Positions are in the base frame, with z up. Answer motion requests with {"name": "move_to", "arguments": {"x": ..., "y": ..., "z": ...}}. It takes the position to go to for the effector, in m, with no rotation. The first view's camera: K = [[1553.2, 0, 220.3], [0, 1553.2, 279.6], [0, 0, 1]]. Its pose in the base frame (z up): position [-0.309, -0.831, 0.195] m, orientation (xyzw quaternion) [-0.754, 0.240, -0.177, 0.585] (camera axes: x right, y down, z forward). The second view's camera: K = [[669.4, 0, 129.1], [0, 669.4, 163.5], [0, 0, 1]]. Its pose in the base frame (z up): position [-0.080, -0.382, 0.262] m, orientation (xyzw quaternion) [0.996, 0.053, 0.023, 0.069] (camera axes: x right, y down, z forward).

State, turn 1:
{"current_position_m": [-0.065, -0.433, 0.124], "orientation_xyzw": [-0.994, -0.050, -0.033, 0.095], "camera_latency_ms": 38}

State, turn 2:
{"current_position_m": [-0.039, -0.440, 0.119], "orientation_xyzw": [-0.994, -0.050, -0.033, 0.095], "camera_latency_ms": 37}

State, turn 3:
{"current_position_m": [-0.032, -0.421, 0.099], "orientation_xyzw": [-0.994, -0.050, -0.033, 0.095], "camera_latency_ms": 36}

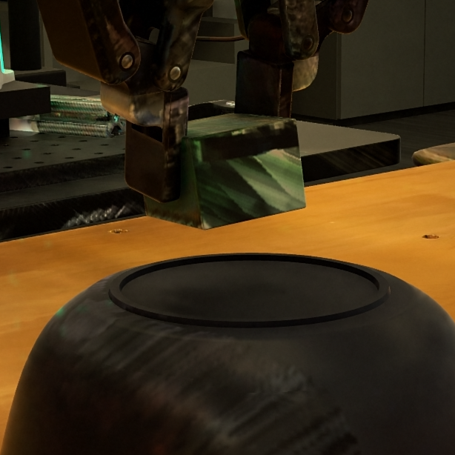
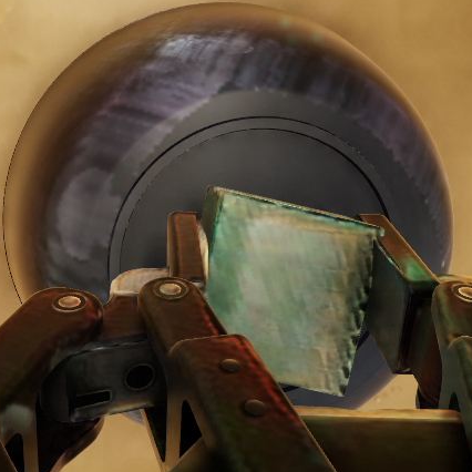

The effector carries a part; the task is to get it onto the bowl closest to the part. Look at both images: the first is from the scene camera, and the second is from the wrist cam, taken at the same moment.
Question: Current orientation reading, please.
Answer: [-0.994, -0.050, -0.033, 0.095]
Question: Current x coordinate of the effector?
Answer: -0.032
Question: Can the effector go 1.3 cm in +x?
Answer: {"name": "move_to", "arguments": {"x": -0.019, "y": -0.421, "z": 0.099}}
